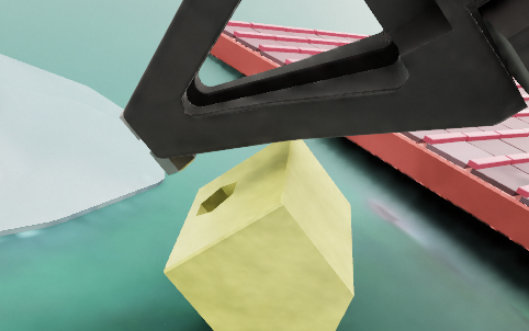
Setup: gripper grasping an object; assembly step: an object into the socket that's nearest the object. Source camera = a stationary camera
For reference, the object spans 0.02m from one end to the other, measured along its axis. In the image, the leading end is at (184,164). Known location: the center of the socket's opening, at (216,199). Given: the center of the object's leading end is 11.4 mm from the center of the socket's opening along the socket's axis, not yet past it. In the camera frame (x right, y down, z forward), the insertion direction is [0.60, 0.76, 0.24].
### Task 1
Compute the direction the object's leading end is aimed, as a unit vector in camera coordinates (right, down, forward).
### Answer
[0.61, 0.75, 0.25]
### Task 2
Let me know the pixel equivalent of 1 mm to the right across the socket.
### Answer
4.0
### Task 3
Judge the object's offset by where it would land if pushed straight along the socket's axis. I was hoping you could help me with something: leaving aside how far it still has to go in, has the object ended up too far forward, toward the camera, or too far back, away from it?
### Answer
back
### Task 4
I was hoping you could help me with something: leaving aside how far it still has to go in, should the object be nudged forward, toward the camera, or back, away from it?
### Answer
forward
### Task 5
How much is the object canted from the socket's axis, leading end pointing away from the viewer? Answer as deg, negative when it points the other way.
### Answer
0
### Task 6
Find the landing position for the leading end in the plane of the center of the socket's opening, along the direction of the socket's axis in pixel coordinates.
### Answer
(212,198)
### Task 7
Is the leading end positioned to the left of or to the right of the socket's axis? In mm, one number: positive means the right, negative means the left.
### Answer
-0.6
